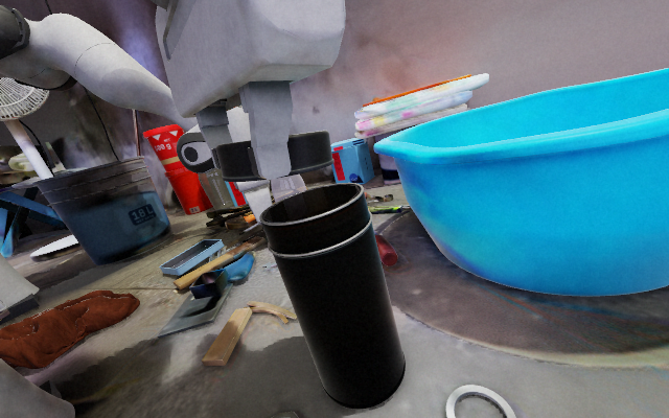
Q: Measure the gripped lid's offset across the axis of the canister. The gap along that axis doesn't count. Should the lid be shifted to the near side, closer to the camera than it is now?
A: Yes

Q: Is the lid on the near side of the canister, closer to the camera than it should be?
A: No

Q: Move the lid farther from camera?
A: No

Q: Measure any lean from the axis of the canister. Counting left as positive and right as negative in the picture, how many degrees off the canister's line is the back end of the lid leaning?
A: -8°

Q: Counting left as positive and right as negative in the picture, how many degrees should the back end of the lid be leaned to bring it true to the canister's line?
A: 8°

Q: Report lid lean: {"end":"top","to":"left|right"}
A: {"end":"top","to":"right"}

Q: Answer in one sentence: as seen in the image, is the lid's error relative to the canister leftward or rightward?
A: Its error is leftward.
